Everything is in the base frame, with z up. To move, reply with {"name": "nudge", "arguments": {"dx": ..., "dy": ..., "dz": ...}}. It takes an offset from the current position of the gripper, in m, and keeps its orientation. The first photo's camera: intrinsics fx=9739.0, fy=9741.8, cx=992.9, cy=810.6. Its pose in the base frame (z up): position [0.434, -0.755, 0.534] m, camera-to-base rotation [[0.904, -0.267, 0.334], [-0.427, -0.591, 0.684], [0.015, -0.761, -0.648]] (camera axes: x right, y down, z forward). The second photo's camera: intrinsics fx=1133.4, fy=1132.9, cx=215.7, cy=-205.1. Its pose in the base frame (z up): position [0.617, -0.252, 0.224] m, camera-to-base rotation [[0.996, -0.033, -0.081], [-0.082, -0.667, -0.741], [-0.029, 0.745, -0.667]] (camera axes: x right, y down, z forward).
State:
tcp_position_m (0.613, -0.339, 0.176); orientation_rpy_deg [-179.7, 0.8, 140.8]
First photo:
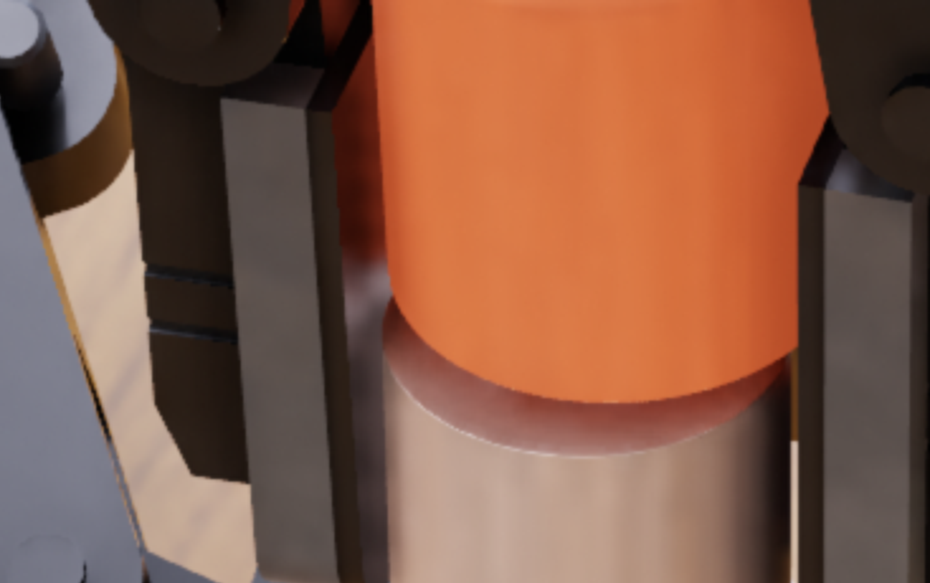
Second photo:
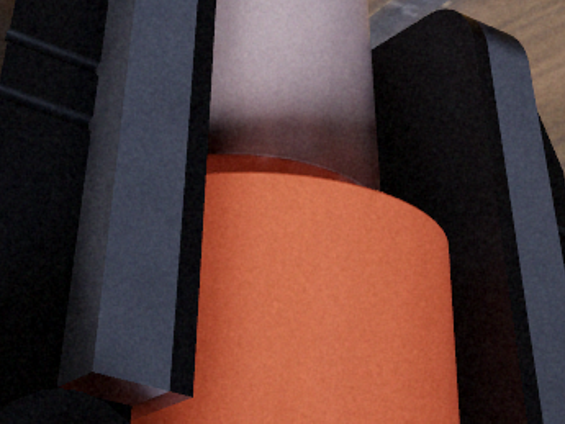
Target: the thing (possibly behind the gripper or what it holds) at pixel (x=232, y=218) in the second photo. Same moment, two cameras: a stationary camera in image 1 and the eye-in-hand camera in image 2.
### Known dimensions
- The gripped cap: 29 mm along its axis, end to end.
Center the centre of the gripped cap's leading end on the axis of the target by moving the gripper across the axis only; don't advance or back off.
{"name": "nudge", "arguments": {"dx": -0.003, "dy": -0.002, "dz": 0.000}}
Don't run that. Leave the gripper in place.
{"name": "nudge", "arguments": {"dx": 0.000, "dy": 0.000, "dz": 0.000}}
